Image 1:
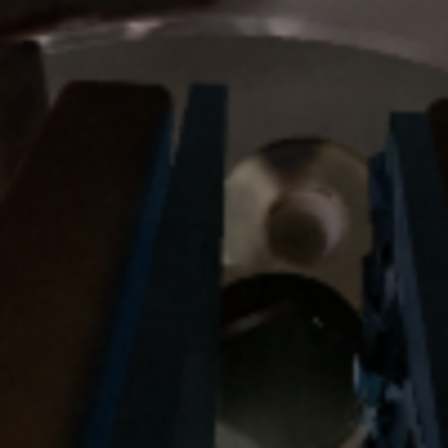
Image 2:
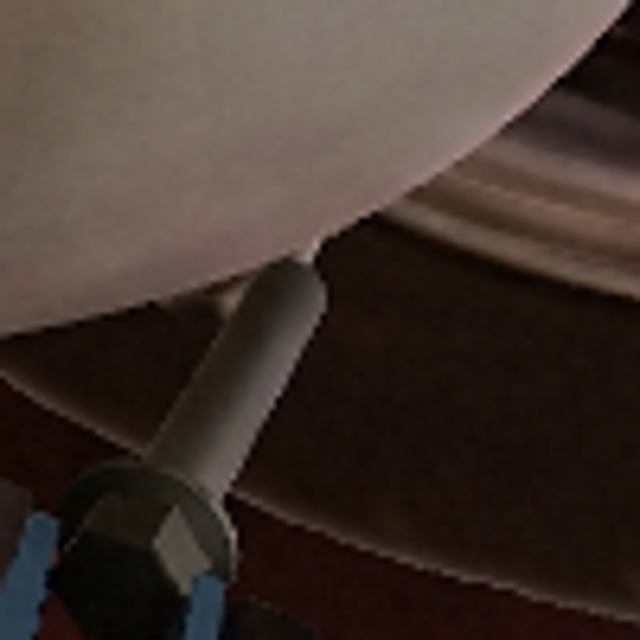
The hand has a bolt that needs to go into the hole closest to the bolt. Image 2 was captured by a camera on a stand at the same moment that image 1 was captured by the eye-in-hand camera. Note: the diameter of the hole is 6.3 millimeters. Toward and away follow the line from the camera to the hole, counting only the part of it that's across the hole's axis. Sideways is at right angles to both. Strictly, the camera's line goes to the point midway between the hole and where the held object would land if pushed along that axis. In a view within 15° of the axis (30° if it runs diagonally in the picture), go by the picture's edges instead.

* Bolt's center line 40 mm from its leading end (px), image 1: (287, 388)
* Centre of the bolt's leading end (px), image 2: (291, 288)
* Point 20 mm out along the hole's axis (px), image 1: (315, 202)
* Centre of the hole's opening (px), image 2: (210, 263)
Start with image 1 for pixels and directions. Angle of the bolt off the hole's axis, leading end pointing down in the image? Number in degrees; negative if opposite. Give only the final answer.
-9
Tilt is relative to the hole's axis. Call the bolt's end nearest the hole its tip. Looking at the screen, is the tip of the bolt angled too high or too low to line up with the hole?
Too high
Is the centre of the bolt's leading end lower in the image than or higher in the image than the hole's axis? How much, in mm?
Lower, 7 mm
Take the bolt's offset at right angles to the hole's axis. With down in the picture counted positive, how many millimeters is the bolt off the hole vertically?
7 mm
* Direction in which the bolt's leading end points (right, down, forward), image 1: [-0.15, -0.10, 0.98]
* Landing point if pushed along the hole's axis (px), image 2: (309, 243)
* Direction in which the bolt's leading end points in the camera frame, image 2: [0.21, -0.36, 0.91]
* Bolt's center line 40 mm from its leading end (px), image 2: (115, 594)
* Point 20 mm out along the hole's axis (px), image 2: (134, 428)
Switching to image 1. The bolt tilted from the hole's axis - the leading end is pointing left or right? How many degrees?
Left, 5 deg
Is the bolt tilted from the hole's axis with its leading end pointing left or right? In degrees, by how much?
Left, 5 deg
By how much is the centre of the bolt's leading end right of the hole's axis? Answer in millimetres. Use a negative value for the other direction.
-6
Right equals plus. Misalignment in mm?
-6 mm
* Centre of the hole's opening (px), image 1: (304, 224)
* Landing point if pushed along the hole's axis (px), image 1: (226, 302)
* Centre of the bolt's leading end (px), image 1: (226, 300)
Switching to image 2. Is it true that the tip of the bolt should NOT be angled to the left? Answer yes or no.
no
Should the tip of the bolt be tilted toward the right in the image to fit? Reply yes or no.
no
